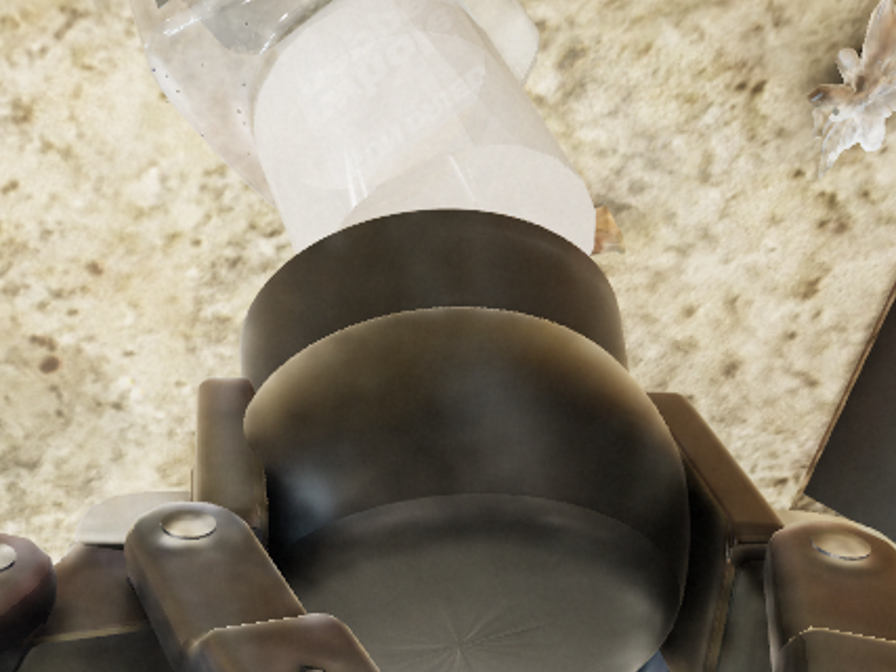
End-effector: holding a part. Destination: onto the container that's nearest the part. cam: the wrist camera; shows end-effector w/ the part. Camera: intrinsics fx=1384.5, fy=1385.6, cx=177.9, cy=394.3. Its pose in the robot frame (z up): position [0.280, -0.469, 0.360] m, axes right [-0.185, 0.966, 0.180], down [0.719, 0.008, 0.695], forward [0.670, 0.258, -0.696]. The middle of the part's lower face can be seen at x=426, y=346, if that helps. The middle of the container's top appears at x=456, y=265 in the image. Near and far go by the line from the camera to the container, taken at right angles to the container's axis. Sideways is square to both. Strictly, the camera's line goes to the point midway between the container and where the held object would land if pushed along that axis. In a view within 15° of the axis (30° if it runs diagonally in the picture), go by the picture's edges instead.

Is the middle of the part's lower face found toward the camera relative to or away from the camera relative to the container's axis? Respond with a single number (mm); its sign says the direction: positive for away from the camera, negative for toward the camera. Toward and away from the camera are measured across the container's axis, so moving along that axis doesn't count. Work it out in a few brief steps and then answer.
Leading end at x=426, y=346, container at x=456, y=265
Gap along the axis ≈ 23.7 mm
Pushed straight on, it lands at x=374, y=232
Its miss has a component of 66.1 px toward the camera
Scale that way ≈ 5.1 px/mm
Offset = 66.1 / 5.1 = 13.0 mm
So: -13.0
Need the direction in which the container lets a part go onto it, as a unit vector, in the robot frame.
[0.00, 0.00, -1.00]
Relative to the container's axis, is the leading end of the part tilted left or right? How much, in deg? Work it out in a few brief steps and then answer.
Leading end at x=426, y=346
30 mm back along its center line: x=447, y=542
If it were straight, that would be at x=507, y=525
The difference has a component of 61.4 px left
At about 8.95 px/mm, that's 61.4 / 8.95 = 6.9 mm
Its tail end leans asin(6.9 / 30) = 13° that way, so its leading end points right
So: 13° right
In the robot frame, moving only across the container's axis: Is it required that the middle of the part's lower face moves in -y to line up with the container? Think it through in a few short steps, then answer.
Move right ≈ 8.2 mm, along [-0.60, 0.80, 0.00]
Move away from the camera ≈ 13.0 mm, along [0.80, 0.60, 0.00]
y: 8.2 × 0.8 + 13.0 × 0.6 = 14.4 mm
So: no
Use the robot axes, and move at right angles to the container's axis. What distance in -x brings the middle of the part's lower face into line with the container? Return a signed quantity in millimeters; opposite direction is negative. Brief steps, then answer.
Move right ≈ 8.2 mm, along [-0.60, 0.80, 0.00]
Move away from the camera ≈ 13.0 mm, along [0.80, 0.60, 0.00]
x: 8.2 × -0.6 + 13.0 × 0.8 = 5.5 mm
So: -5.5
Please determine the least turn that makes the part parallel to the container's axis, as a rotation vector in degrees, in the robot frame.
[-11, -7, 0]
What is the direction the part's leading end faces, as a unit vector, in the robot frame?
[-0.12, 0.19, -0.97]
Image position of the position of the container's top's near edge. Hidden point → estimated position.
x=409, y=164
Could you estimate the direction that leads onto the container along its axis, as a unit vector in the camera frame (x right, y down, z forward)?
[-0.18, -0.69, 0.70]
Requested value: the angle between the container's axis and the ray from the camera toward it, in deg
45
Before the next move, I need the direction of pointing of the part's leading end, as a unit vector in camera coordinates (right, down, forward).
[0.03, -0.76, 0.65]
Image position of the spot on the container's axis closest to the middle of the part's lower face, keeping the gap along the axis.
x=513, y=378
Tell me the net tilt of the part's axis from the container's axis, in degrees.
13
